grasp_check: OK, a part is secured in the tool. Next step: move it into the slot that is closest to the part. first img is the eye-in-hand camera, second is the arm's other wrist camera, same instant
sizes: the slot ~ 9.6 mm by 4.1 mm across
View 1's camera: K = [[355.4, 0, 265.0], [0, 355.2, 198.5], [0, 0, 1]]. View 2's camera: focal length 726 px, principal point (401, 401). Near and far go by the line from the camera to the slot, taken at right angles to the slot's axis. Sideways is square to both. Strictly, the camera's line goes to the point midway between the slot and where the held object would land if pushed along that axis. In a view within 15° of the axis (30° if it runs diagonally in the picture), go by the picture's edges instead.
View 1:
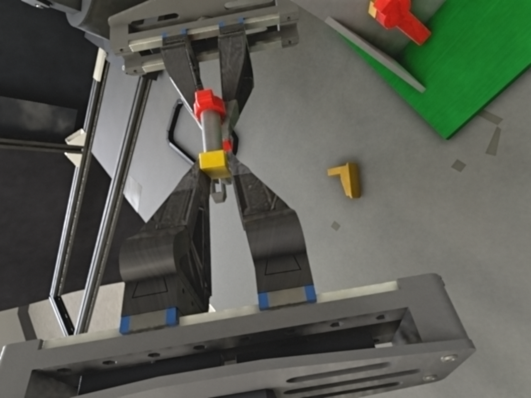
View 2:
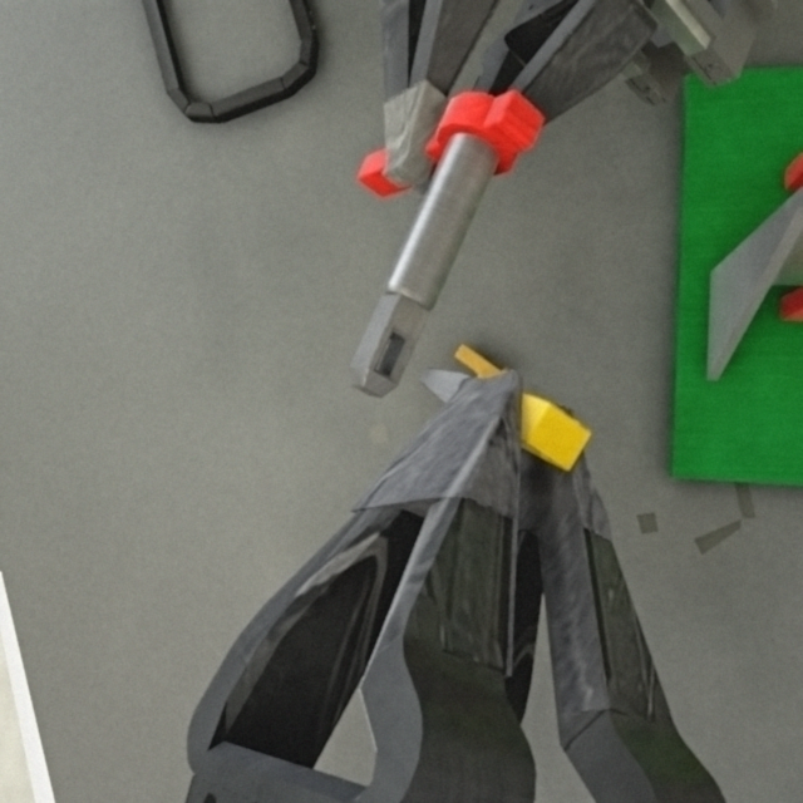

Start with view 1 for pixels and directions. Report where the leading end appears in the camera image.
(229, 181)
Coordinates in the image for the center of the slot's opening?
(216, 184)
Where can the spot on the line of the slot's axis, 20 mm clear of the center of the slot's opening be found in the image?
(207, 170)
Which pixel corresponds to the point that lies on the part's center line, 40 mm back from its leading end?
(215, 163)
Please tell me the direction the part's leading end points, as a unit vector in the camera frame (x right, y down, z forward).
[0.07, 0.18, 0.98]
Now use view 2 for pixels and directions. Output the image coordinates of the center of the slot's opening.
(393, 354)
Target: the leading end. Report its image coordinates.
(427, 377)
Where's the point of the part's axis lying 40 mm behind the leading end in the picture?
(532, 425)
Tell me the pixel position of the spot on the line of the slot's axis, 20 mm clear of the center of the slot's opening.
(444, 355)
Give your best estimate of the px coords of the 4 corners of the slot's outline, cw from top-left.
(394, 329), (409, 339), (392, 378), (376, 369)
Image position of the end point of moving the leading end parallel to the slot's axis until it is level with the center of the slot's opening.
(420, 376)
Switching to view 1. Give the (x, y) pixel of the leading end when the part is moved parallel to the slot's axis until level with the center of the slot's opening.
(230, 184)
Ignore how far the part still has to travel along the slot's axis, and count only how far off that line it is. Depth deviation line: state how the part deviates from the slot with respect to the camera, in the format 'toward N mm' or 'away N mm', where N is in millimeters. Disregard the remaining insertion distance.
toward 4 mm
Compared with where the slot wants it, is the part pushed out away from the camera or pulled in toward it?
Pulled in
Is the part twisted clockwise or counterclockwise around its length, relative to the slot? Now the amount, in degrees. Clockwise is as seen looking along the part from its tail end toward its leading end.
clockwise, 2°
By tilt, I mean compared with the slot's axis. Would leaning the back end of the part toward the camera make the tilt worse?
Yes
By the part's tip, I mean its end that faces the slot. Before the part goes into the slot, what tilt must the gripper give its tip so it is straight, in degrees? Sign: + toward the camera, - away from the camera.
+11°
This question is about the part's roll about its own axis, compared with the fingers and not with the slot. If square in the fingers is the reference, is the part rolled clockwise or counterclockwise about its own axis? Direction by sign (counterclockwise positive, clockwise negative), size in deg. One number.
-3
